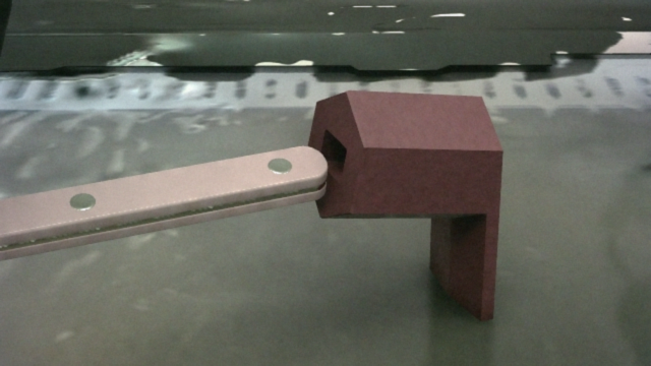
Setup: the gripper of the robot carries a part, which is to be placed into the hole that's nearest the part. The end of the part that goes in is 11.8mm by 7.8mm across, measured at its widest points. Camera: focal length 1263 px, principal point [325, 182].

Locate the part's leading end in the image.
[324, 170]
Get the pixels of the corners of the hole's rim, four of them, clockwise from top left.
[325, 127], [347, 149], [339, 184], [318, 161]
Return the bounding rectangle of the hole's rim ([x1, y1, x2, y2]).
[318, 127, 347, 184]
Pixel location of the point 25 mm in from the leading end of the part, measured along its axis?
[222, 188]
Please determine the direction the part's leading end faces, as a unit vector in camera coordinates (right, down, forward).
[0.93, -0.17, 0.33]
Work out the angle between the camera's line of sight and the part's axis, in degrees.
71
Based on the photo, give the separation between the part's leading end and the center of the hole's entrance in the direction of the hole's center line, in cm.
0.13
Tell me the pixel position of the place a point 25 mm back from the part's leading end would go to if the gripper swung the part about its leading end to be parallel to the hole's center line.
[224, 168]
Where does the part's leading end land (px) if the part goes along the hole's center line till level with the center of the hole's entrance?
[329, 170]
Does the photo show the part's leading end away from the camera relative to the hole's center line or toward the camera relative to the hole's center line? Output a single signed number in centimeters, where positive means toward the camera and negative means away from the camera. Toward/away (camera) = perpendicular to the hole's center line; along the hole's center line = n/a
-0.14
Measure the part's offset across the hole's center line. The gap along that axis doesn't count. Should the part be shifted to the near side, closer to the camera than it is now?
Yes
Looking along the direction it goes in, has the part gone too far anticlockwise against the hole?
No
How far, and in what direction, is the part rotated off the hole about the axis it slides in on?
15 degrees clockwise
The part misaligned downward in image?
Yes
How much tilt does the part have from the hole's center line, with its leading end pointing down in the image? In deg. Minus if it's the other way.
-11
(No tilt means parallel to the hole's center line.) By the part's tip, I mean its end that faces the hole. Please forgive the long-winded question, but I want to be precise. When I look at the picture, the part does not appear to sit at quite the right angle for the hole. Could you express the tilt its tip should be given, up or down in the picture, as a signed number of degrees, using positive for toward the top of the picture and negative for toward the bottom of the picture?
-11°
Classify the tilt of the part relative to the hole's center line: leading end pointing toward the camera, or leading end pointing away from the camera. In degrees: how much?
6 degrees toward
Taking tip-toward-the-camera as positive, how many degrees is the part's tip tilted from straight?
6 degrees
